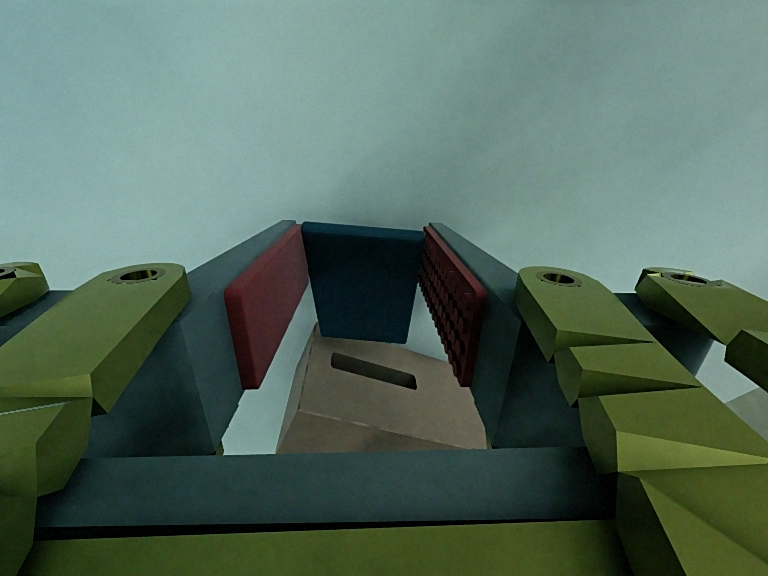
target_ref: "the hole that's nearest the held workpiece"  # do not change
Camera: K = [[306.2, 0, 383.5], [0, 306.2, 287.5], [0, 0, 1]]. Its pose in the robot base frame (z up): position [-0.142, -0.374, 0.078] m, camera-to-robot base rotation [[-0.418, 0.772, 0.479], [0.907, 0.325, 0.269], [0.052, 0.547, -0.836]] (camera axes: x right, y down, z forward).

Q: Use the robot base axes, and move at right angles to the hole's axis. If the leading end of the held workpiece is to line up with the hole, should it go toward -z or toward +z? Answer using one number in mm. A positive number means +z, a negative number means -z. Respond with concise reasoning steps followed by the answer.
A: Move to the right ≈ 13.0 mm, along [0.00, 0.92, 0.38]
Move further from the camera ≈ -1.6 mm, along [0.00, 0.38, -0.92]
z: 13.0 × 0.38 + -1.6 × -0.92 = 6.4 mm
Answer: +6.4

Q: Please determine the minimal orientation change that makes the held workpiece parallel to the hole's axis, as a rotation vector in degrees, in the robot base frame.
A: [0, -15, -22]

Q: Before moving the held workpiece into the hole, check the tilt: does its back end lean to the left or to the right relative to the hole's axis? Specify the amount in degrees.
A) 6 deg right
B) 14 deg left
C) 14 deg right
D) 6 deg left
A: B

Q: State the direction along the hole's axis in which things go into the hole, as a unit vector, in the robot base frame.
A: [1.00, 0.00, 0.00]

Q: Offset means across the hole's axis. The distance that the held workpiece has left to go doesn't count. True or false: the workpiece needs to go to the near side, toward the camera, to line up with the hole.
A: True

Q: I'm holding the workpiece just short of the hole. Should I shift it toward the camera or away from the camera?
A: I should shift it toward the camera.

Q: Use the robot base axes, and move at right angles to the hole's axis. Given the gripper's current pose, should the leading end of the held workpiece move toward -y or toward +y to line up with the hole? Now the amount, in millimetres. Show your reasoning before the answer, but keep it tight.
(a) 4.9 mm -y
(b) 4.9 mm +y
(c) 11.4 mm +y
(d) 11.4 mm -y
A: Move to the right ≈ 13.0 mm, along [0.00, 0.92, 0.38]
Move further from the camera ≈ -1.6 mm, along [0.00, 0.38, -0.92]
y: 13.0 × 0.92 + -1.6 × 0.38 = 11.4 mm
Answer: c

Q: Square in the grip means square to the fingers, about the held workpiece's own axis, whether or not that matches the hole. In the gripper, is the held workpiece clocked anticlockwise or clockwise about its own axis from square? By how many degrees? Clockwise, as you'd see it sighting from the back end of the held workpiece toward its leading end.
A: 6 deg clockwise

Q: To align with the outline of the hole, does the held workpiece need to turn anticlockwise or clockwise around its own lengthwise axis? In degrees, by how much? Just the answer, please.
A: 4 deg anticlockwise

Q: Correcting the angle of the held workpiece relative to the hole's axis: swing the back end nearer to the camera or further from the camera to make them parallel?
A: further

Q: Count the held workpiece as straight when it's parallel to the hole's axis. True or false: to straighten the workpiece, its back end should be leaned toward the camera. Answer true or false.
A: false
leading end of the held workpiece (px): (363, 337)
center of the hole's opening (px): (375, 371)
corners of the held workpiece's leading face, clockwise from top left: (322, 328), (406, 336), (406, 345), (320, 337)
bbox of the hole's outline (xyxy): [329, 351, 417, 390]
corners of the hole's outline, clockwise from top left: (331, 351), (415, 375), (417, 390), (329, 367)
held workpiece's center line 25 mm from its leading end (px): (363, 303)
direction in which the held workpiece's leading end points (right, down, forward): [-0.04, 0.67, 0.74]
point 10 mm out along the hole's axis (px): (384, 357)
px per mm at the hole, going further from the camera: 1.5
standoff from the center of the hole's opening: 12.8 mm
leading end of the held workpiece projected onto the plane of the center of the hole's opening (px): (353, 355)
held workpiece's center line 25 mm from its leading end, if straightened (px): (386, 296)
